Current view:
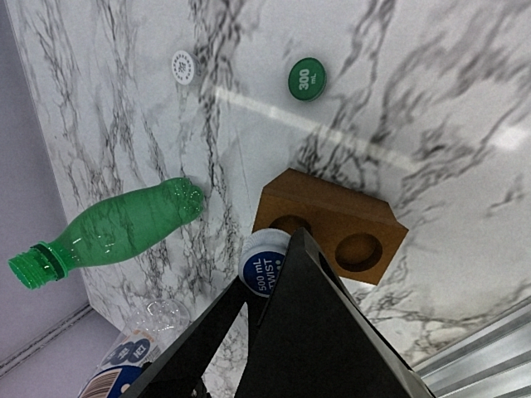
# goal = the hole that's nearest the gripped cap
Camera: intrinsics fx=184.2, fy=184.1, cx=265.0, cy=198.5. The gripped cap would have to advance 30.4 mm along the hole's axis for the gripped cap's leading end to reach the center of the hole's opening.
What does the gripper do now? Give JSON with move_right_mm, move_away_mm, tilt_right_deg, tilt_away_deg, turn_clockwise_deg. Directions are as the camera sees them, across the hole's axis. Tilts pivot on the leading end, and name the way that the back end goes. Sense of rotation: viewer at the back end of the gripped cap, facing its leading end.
{"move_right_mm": 11.6, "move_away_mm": 7.1, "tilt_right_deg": 0, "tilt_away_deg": 0, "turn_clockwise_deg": 0}
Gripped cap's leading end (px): (270, 253)
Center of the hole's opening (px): (289, 236)
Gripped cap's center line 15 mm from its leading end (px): (269, 273)
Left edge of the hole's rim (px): (266, 236)
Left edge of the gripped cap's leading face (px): (242, 253)
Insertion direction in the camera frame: [0.07, -0.32, 0.94]
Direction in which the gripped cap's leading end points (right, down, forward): [0.06, -0.33, 0.94]
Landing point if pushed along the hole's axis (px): (272, 227)
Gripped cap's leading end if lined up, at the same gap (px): (292, 264)
